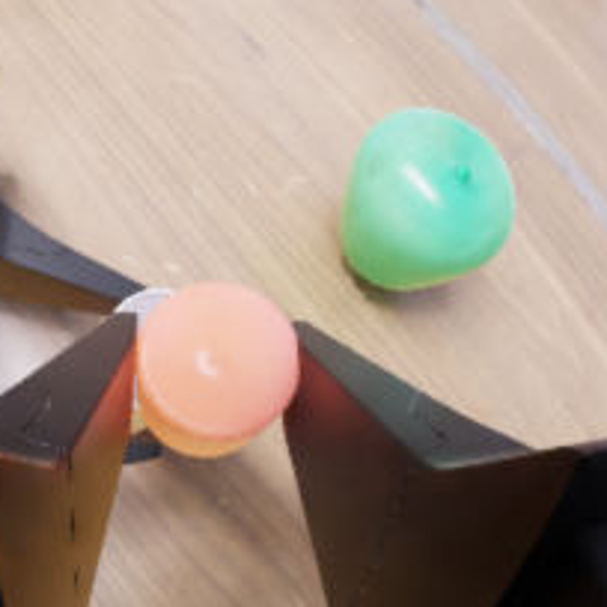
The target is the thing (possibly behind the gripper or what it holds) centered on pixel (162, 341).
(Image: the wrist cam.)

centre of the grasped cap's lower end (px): [205, 389]
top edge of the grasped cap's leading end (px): [204, 324]
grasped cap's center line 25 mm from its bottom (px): [219, 356]
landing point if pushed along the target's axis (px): [195, 396]
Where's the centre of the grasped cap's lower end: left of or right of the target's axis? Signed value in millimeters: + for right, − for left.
7.2
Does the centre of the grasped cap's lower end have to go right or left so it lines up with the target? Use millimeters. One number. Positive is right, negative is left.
-7.2
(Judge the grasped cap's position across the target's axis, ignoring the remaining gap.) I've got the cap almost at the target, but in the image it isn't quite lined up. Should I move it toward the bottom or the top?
top
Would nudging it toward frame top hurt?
No
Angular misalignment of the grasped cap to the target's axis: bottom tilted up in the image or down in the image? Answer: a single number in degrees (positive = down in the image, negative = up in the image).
3
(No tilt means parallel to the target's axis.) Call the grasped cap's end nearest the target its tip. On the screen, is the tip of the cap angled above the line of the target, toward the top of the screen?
No
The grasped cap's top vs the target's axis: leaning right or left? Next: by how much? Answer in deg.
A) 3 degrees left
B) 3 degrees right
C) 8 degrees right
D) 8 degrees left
D
